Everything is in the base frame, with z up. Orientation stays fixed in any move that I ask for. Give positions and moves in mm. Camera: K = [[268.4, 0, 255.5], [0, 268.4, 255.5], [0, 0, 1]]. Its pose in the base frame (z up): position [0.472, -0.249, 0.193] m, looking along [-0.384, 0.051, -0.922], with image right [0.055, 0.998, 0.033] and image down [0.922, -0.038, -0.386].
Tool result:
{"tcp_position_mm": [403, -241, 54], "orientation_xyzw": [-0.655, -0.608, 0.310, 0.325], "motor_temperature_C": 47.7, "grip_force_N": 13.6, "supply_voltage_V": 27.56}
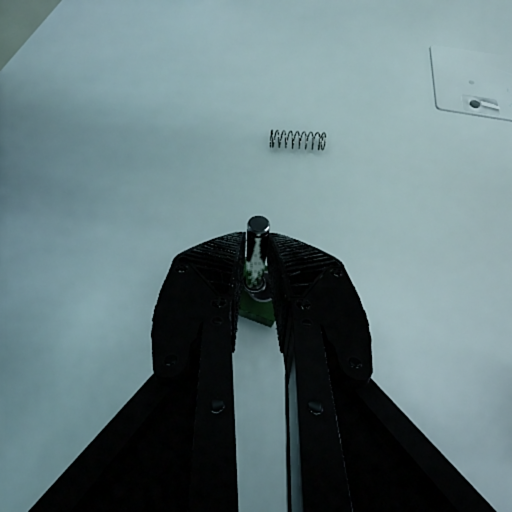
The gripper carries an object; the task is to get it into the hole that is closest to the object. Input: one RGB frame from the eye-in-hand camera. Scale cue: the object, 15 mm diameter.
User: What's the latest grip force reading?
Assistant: 13.6 N
